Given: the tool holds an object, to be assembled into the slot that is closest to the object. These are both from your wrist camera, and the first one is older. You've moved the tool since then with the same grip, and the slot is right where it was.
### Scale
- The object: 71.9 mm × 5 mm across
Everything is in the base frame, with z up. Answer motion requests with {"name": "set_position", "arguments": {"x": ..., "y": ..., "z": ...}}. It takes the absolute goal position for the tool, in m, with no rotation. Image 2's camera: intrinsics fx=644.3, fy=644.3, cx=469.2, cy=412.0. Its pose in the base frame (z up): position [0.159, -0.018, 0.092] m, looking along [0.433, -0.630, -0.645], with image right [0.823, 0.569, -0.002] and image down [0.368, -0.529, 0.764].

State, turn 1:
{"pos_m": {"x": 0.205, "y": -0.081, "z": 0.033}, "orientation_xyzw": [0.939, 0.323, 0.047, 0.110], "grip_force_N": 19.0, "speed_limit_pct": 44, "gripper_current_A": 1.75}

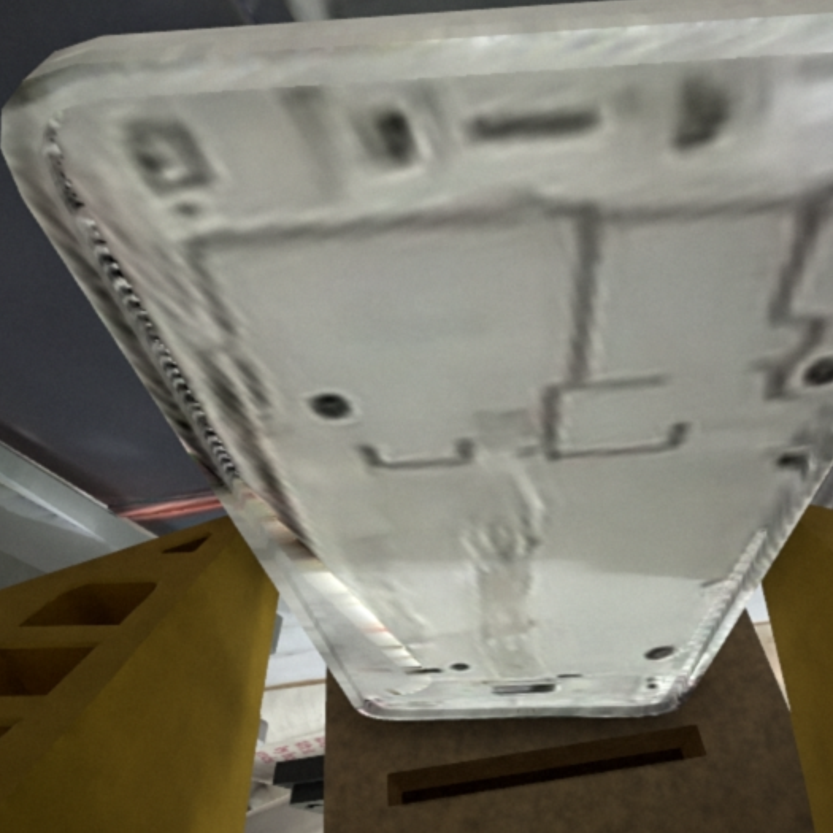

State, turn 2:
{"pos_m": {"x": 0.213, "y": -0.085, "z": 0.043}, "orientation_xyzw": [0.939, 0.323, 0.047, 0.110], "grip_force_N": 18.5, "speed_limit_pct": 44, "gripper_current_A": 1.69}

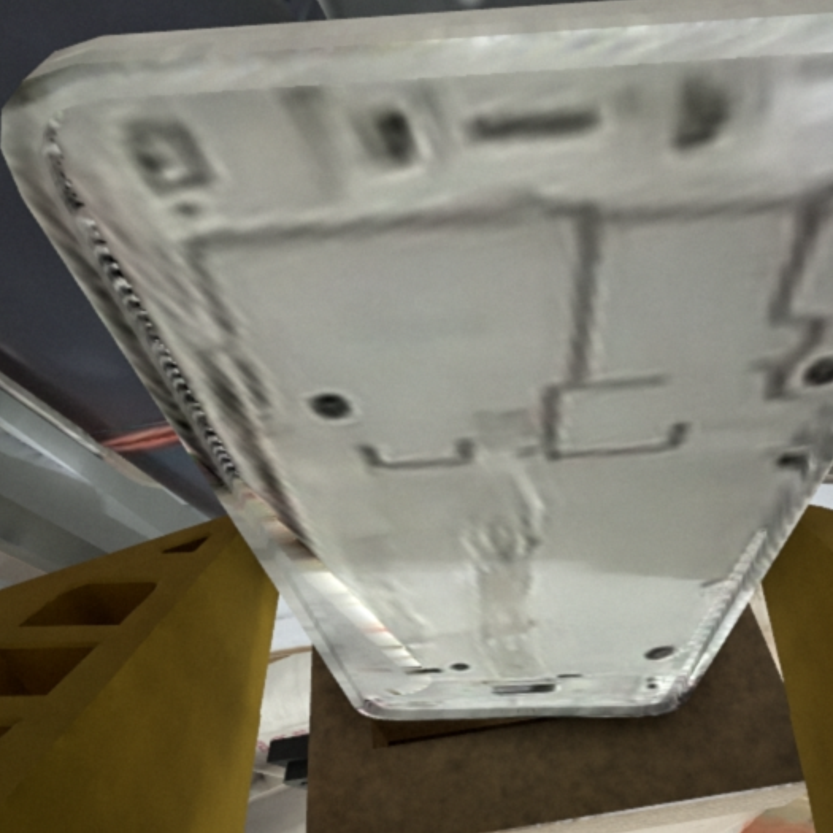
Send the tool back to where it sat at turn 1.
{"name": "set_position", "arguments": {"x": 0.205, "y": -0.081, "z": 0.033}}
